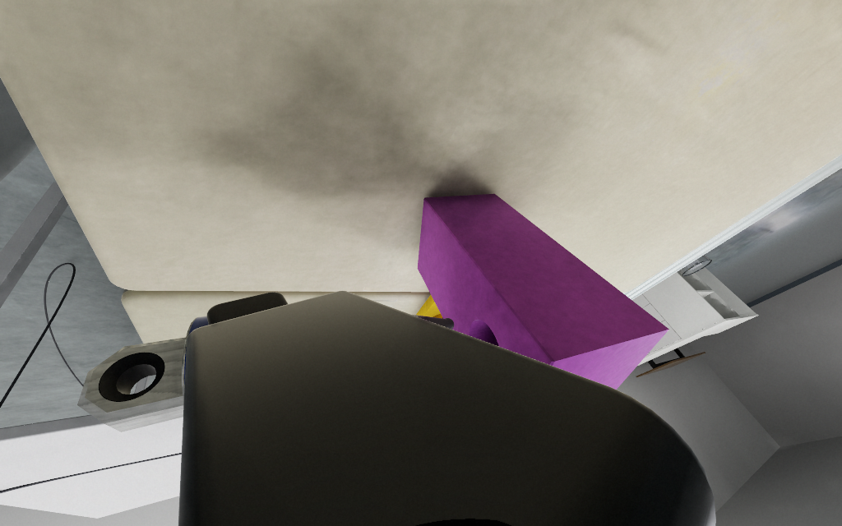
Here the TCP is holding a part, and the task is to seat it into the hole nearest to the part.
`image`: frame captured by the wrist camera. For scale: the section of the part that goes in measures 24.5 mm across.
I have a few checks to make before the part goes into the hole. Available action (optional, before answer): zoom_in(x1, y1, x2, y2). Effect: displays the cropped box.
zoom_in(380, 210, 590, 420)
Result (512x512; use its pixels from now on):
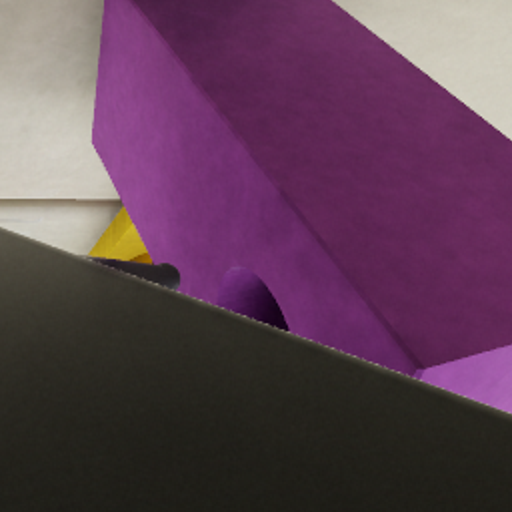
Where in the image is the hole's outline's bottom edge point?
(275, 426)
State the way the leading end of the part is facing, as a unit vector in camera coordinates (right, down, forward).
[0.90, -0.07, 0.44]
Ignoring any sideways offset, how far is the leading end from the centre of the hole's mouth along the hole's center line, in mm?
11.4 mm
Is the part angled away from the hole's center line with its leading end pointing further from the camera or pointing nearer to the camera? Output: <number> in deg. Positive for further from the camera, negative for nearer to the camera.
+9
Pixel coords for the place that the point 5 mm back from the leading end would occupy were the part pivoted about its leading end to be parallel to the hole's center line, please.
(154, 280)
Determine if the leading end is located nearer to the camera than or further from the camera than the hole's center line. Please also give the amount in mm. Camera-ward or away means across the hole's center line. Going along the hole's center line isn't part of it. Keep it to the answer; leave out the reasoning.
further, 1.0 mm
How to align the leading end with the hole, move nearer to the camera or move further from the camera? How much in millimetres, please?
nearer, 1.0 mm
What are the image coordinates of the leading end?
(178, 276)
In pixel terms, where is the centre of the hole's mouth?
(253, 344)
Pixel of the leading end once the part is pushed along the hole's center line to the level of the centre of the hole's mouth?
(230, 265)
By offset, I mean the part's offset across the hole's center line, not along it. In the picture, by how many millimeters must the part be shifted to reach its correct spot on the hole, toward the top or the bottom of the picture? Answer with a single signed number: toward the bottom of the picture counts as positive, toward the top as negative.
+15.4 mm
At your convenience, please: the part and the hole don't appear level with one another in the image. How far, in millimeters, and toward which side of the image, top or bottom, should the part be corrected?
Toward the bottom, 15.4 mm
